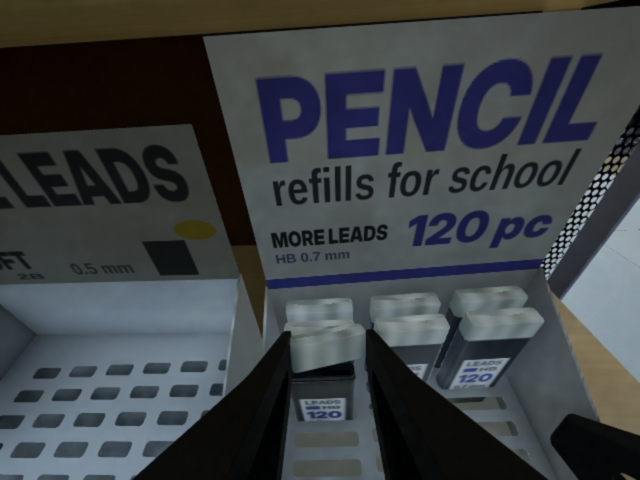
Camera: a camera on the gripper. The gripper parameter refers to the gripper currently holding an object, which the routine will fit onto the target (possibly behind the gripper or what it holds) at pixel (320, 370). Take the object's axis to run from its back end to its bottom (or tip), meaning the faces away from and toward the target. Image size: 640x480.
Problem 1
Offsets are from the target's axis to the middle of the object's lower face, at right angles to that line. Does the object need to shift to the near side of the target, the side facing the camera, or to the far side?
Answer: far

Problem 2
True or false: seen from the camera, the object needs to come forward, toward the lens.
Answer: False

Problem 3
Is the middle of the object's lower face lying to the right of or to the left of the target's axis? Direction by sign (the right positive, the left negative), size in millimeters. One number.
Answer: +4.3

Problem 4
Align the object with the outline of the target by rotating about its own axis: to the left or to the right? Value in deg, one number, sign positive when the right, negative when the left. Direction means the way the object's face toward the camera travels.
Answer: -16

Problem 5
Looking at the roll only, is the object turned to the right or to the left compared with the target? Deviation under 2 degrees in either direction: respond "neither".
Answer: Right

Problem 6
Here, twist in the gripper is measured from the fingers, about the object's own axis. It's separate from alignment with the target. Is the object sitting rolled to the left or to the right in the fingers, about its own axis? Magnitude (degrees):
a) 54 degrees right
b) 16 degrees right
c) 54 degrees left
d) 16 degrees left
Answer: b

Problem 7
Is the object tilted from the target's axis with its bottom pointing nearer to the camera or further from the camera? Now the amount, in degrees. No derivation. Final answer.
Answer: Nearer, 23 degrees

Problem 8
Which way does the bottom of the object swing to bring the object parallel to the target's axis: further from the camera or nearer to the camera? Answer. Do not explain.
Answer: Further

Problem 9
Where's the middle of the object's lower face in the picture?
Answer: (329, 359)

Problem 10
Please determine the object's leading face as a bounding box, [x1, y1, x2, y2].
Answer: [290, 345, 368, 374]

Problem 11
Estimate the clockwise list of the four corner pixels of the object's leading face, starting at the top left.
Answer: (290, 360), (360, 345), (368, 357), (293, 374)

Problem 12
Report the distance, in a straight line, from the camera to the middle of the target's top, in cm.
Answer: 12.9 cm

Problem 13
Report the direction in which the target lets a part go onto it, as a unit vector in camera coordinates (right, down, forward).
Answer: [0.05, 0.81, 0.59]

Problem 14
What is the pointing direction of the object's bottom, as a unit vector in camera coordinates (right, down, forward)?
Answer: [0.04, 0.97, 0.22]

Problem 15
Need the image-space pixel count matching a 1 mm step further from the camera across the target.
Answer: 2.2

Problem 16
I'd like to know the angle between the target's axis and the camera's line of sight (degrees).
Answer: 27 degrees

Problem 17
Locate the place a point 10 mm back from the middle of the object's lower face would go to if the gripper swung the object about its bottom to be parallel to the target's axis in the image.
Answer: (328, 345)

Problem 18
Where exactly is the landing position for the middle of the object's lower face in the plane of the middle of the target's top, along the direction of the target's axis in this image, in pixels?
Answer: (329, 373)

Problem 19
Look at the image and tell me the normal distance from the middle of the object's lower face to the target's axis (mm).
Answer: 4.6 mm
